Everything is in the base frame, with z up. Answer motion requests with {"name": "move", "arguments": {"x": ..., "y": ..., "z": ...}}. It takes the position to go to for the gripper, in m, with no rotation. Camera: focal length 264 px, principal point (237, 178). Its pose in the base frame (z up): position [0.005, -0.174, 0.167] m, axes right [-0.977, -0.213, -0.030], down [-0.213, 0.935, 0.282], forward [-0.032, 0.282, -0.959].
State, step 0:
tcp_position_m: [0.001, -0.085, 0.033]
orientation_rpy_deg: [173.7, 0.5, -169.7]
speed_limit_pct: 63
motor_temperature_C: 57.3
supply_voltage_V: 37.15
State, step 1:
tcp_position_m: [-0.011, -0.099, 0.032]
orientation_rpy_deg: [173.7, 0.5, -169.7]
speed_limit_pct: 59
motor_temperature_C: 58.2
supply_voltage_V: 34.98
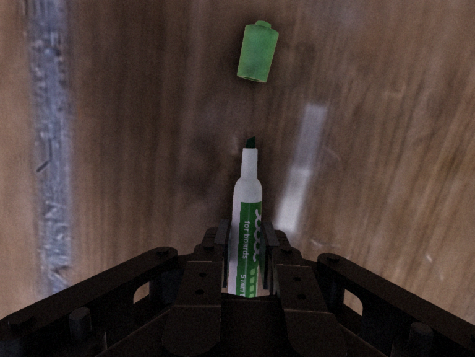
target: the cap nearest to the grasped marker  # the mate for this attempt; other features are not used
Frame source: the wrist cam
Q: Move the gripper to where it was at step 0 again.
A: {"name": "move", "arguments": {"x": 0.001, "y": -0.085, "z": 0.033}}
